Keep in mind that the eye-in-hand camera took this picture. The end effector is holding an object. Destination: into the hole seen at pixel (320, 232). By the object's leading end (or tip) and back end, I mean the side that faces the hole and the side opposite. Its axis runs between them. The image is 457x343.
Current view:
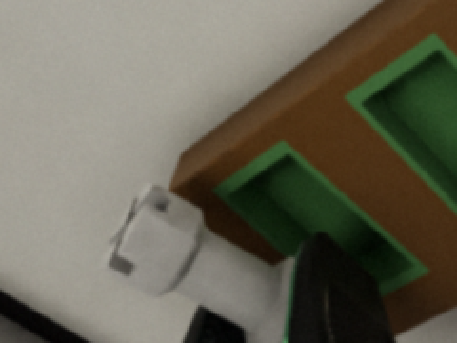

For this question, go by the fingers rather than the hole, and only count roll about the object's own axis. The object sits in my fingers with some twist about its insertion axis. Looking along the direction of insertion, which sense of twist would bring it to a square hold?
Clockwise
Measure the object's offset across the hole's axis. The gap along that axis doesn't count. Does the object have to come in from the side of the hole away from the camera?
No
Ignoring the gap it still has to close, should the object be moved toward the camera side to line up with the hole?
No
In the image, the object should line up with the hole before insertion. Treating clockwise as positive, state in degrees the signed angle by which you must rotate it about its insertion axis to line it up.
+13°
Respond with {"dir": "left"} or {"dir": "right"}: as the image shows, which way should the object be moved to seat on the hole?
{"dir": "right"}
